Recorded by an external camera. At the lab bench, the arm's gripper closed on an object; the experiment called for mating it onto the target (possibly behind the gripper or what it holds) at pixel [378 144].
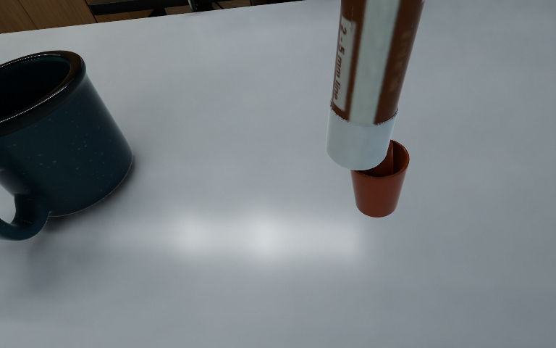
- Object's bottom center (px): (355, 150)
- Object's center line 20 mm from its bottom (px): (365, 93)
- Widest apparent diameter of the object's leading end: 61 px
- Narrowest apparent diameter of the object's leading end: 40 px
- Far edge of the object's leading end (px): (356, 131)
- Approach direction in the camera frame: [0.17, 0.68, 0.71]
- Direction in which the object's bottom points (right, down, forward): [0.03, 0.68, 0.73]
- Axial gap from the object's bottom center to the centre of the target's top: 3 mm
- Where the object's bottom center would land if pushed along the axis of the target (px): (355, 157)
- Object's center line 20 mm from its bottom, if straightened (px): (354, 94)
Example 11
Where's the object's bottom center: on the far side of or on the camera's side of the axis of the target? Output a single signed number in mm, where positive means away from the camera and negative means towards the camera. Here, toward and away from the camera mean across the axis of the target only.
-6
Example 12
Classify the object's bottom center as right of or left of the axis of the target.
Left
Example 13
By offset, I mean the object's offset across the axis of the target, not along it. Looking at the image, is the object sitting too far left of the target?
Yes
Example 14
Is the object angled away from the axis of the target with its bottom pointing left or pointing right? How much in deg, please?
8° left
